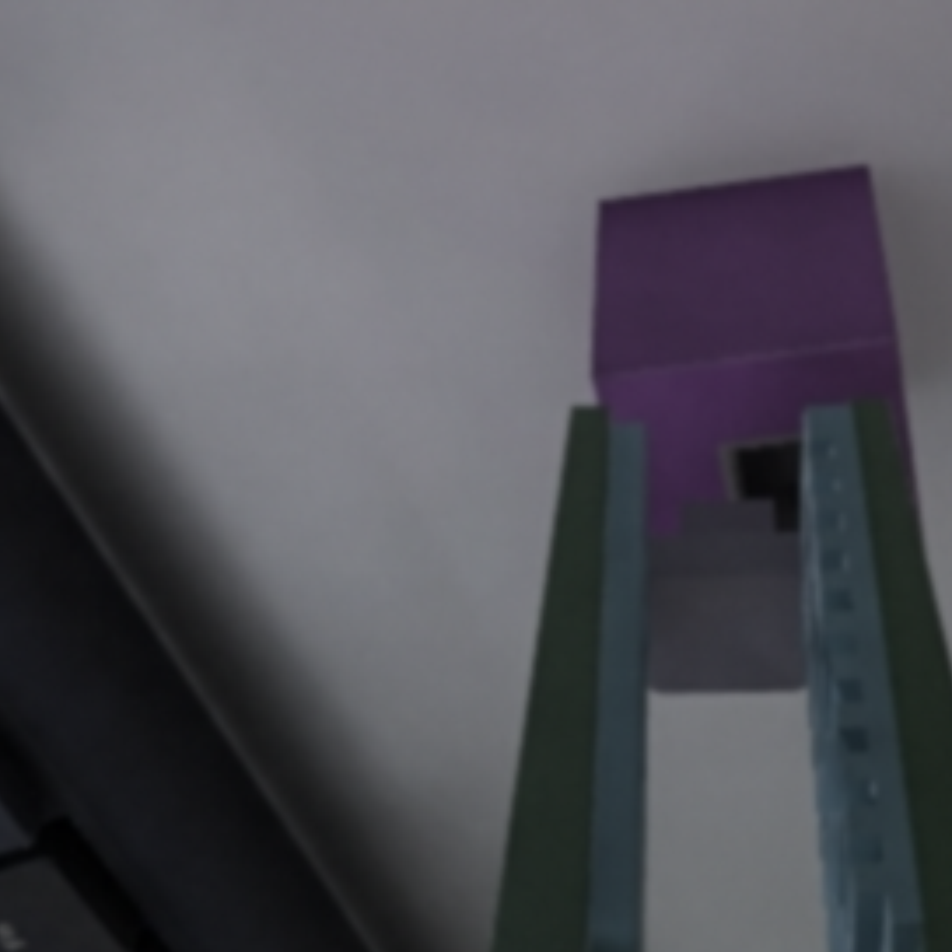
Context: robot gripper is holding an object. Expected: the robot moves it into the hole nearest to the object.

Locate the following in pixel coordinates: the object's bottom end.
(725, 533)
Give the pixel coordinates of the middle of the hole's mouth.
(804, 489)
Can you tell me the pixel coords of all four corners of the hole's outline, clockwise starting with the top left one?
(727, 450), (864, 432), (878, 527), (746, 544)
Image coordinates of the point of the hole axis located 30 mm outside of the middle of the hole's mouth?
(831, 774)
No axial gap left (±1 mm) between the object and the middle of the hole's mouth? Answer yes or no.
no
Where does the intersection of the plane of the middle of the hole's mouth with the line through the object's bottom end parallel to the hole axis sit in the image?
(723, 473)
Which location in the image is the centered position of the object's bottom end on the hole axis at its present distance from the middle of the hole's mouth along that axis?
(810, 550)
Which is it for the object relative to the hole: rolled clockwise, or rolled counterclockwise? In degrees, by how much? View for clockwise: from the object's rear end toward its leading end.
clockwise, 8.8 degrees
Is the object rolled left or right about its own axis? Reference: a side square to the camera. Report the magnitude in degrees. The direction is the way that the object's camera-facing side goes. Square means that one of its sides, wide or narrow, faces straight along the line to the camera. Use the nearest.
right, 2.2 degrees
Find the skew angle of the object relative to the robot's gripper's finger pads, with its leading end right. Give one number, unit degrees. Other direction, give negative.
0.0
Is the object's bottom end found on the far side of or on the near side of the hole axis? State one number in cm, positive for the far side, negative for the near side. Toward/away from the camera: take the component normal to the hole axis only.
-0.3
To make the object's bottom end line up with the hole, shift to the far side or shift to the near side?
far side
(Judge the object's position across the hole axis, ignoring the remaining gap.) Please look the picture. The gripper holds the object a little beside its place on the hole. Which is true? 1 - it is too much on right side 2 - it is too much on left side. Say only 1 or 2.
2
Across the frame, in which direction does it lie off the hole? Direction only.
left
